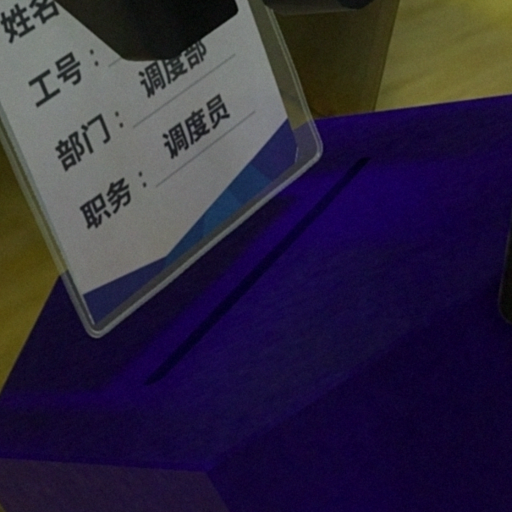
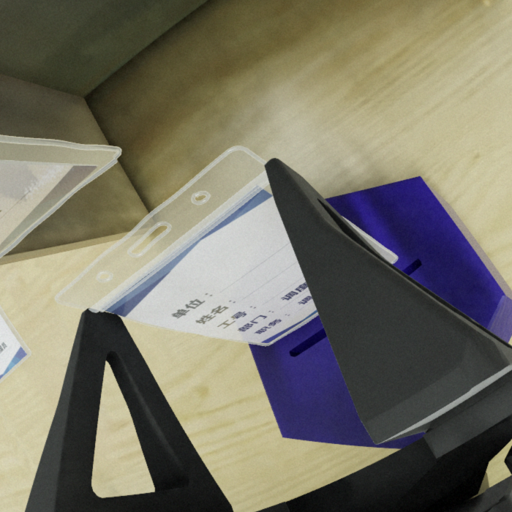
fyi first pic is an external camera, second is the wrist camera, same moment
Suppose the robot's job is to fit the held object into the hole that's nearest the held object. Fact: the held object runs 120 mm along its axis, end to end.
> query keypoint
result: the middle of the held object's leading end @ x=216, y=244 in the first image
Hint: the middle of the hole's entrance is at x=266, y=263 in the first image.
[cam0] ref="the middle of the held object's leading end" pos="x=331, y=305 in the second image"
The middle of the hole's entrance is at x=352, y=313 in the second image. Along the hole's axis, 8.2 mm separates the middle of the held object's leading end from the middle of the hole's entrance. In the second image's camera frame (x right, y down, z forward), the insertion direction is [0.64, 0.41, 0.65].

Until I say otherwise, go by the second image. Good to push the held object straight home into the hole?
No. Swing the held object's back end 7.4 deg farther from the camera, pivoting on its leading end. Move the held object 7 mm closer to the camera. Then push it straight in.
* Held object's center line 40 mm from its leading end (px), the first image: x=146, y=67
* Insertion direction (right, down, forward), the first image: [0.43, 0.81, 0.40]
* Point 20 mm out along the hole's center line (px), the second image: x=329, y=306
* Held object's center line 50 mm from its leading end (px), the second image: x=273, y=286
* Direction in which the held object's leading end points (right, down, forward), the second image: [0.54, 0.42, 0.73]
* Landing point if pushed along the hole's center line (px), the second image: x=340, y=308
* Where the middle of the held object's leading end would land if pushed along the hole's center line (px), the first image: x=235, y=277
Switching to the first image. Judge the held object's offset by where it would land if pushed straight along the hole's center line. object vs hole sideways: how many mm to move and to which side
7 mm, right
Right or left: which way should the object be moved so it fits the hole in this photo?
right
